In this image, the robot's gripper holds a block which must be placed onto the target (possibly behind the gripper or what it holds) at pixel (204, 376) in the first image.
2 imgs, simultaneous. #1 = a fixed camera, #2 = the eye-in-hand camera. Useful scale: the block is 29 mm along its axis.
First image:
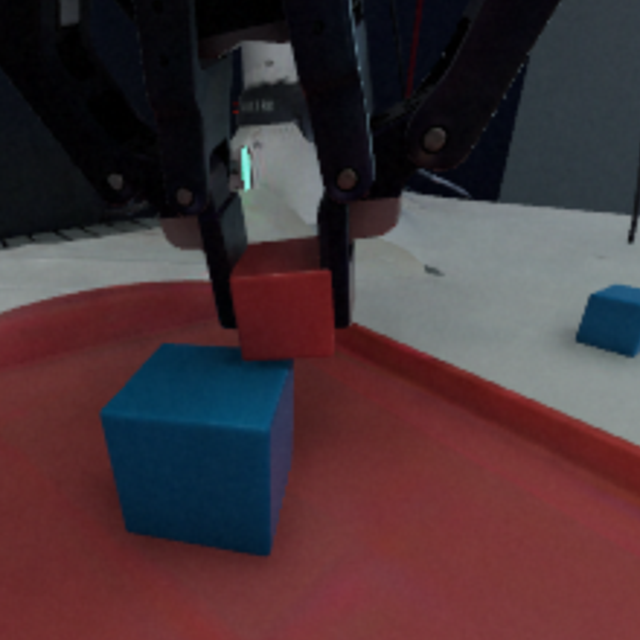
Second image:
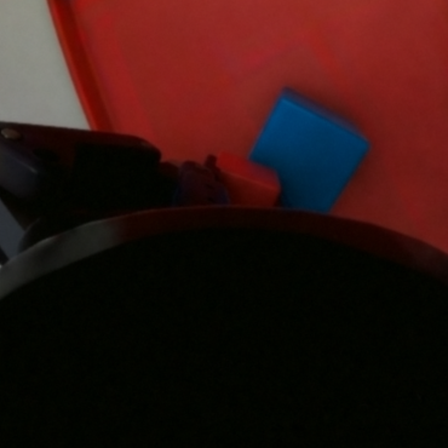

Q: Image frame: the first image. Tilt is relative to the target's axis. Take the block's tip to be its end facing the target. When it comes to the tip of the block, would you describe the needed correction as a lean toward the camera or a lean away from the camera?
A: Toward

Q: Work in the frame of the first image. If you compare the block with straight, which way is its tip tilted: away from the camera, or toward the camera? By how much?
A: Away from the camera, 7 degrees

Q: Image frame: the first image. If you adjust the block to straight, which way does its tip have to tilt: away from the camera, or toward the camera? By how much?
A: Toward the camera, 7 degrees

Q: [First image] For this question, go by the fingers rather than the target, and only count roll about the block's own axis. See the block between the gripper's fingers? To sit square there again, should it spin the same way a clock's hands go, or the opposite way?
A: It should spin the same way as a clock's hands, by 8°.

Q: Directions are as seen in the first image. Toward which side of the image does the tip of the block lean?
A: Right

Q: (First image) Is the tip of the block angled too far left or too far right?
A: Too far right

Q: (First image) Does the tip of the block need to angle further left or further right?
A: Further left

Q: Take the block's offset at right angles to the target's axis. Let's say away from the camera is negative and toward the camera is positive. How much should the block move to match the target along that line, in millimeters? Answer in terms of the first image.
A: +17 mm

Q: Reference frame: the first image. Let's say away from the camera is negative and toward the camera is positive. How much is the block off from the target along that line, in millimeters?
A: -17 mm

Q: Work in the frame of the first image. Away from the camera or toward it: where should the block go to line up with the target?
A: Toward it

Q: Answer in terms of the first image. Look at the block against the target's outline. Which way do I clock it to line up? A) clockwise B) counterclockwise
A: A

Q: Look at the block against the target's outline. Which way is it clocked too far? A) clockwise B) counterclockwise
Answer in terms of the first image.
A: B

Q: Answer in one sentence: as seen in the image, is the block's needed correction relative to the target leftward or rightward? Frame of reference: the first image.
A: Its needed correction is leftward.

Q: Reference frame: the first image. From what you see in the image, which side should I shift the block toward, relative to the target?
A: The left
